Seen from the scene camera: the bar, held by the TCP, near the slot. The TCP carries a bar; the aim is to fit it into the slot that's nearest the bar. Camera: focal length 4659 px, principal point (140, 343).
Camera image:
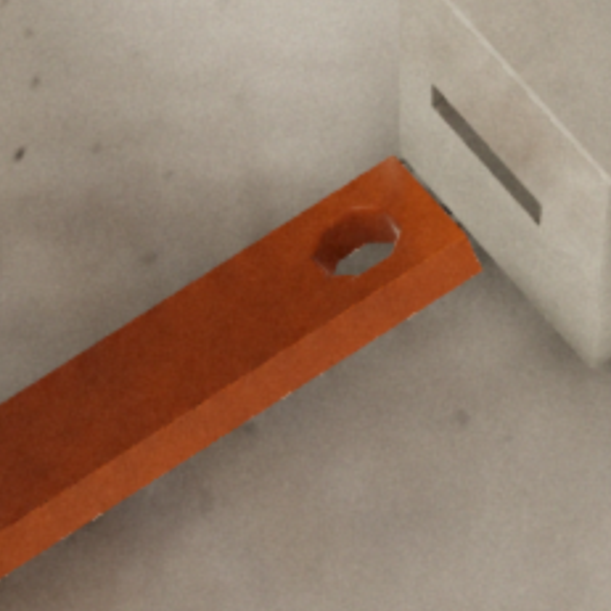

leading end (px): (438, 211)
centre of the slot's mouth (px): (486, 155)
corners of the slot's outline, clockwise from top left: (432, 82), (541, 205), (540, 227), (431, 106)
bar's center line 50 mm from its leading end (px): (152, 393)
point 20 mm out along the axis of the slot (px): (381, 235)
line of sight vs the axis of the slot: 76°
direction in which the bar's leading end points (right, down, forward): [0.84, -0.53, 0.08]
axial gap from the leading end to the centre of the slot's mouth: 12 mm
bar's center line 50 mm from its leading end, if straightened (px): (172, 416)
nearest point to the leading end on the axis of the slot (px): (425, 201)
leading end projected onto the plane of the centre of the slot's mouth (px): (498, 164)

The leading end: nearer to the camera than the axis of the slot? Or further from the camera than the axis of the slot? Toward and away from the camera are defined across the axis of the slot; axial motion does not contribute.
nearer

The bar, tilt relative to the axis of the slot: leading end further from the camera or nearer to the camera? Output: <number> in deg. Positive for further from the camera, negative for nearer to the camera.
-5

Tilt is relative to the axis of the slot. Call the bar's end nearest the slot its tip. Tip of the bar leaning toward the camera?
Yes

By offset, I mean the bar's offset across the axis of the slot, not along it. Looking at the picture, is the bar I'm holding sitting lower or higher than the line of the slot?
lower

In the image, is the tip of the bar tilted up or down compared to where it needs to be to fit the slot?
down

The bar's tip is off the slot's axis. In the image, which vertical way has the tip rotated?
Down

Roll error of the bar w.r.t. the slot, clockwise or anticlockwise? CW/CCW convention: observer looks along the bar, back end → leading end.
anticlockwise
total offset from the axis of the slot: 3 mm
